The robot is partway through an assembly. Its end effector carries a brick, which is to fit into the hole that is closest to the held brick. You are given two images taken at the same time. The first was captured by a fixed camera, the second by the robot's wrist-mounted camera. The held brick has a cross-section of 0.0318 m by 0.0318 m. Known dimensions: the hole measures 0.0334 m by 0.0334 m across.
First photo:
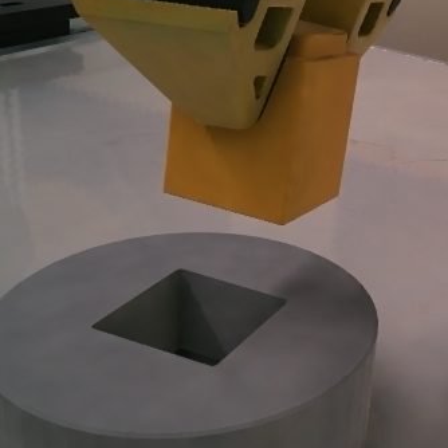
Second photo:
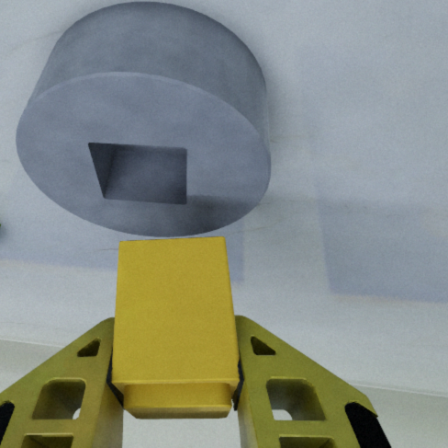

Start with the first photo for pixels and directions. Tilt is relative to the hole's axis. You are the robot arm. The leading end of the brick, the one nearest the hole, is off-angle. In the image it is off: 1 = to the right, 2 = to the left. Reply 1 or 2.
2
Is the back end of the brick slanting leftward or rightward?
It slants rightward.
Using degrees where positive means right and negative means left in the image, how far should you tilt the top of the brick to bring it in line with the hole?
-5°
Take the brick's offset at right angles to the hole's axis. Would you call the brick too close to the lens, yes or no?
No
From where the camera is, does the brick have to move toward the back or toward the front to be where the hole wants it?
front
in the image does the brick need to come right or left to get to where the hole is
left
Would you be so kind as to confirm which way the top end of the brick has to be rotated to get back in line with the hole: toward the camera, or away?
Toward
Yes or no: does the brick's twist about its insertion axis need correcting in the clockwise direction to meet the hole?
Yes
